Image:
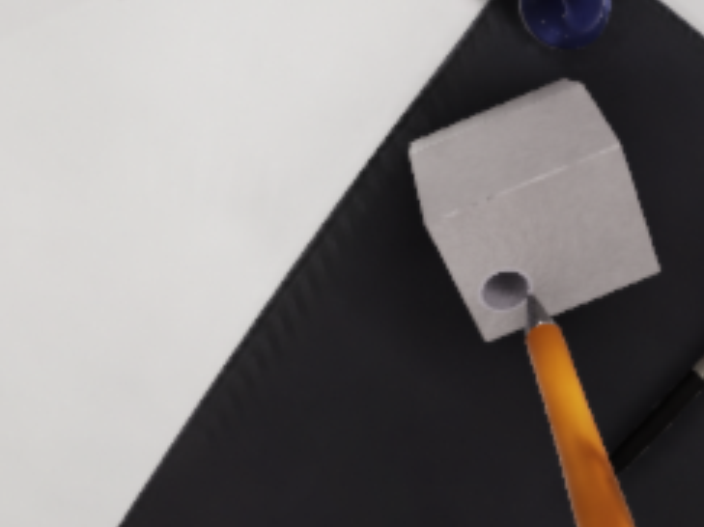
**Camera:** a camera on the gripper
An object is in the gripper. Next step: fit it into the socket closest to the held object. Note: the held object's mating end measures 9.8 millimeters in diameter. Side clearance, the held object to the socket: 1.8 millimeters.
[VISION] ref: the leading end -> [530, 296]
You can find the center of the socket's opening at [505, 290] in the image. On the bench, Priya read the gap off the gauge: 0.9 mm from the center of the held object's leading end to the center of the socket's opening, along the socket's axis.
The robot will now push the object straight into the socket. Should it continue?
Not yet. Shift the object 6.1 mm to the left and 4.2 mm toward the viewer. Then slide it straight in.
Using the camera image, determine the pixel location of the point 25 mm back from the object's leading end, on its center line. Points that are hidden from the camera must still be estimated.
[549, 354]
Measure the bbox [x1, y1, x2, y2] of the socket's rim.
[481, 271, 528, 309]
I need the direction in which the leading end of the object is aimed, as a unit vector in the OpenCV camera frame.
[-0.16, -0.57, 0.81]
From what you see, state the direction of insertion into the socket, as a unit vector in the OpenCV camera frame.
[-0.18, -0.58, 0.80]
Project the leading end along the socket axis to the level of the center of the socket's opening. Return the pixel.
[529, 294]
